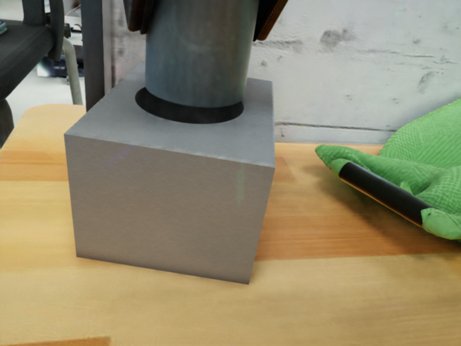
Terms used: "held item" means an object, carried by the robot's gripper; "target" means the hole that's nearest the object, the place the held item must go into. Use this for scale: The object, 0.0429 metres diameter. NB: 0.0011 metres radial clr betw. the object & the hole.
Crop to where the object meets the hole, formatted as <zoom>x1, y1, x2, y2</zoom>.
<zoom>40, 0, 280, 240</zoom>
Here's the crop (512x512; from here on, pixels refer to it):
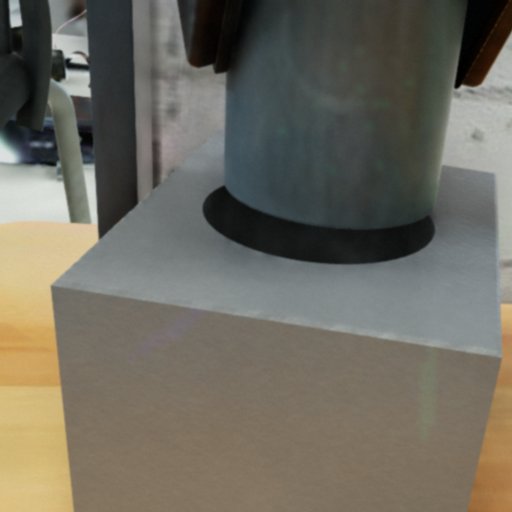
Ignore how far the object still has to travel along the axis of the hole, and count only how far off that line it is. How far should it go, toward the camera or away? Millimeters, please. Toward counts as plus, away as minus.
+9 mm
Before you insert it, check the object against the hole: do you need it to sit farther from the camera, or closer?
Closer
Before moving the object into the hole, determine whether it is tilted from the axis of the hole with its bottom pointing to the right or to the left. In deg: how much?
0°
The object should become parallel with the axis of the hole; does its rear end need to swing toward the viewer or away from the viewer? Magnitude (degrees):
Toward, 1°
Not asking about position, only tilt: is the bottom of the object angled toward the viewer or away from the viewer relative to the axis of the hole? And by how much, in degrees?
Toward, 1°
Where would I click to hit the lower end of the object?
(331, 190)
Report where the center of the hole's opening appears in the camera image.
(321, 214)
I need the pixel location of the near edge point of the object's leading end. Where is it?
(328, 228)
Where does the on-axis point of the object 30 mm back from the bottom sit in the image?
(345, 33)
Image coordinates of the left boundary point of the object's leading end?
(224, 177)
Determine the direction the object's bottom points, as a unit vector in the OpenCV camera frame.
[-0.13, 0.85, 0.50]
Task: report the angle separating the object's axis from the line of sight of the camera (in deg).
71°
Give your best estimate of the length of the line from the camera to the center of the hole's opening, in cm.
16.4 cm
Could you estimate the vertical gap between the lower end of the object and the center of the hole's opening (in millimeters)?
2 mm
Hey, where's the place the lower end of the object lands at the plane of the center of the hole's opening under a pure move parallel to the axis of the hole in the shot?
(330, 198)
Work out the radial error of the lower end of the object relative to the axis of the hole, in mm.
9 mm
